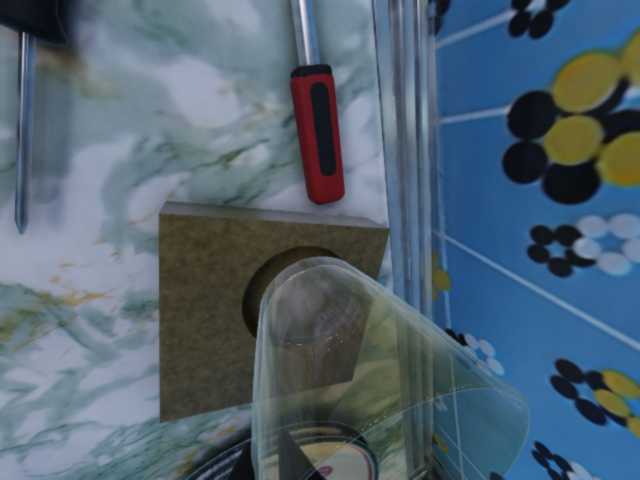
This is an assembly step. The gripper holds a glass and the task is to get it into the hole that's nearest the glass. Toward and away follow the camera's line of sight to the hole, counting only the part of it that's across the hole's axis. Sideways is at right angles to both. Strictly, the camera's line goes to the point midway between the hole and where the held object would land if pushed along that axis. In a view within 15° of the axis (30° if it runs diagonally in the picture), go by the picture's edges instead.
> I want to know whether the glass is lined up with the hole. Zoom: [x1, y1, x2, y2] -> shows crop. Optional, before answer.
[140, 130, 490, 480]
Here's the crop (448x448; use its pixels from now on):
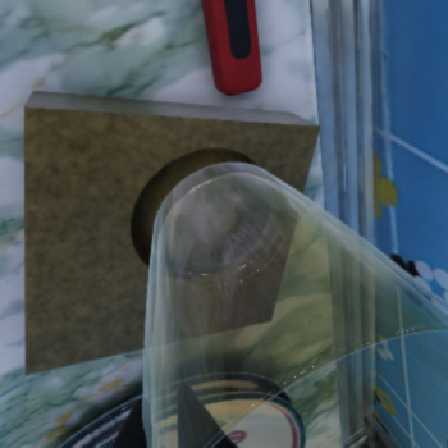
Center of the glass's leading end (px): [222, 221]
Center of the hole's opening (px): [206, 217]
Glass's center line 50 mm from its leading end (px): [266, 313]
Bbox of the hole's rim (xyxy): [130, 148, 271, 278]
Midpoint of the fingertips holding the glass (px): [162, 422]
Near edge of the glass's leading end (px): [190, 172]
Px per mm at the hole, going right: 2.3
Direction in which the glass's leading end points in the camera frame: [-0.30, -0.37, 0.88]
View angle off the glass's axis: 39°
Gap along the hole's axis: 0.004 m
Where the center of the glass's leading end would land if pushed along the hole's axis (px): [219, 216]
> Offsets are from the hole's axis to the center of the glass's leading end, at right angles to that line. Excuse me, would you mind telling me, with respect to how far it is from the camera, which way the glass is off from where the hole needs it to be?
Too far from the camera
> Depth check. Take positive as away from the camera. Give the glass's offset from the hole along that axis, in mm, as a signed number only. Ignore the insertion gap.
+4
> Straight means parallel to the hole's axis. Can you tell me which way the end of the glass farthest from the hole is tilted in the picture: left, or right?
Left
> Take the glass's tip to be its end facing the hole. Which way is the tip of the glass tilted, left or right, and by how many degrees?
Right, 6 degrees
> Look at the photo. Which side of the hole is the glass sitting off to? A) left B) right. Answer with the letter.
B
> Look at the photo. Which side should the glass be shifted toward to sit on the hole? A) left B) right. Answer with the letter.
A
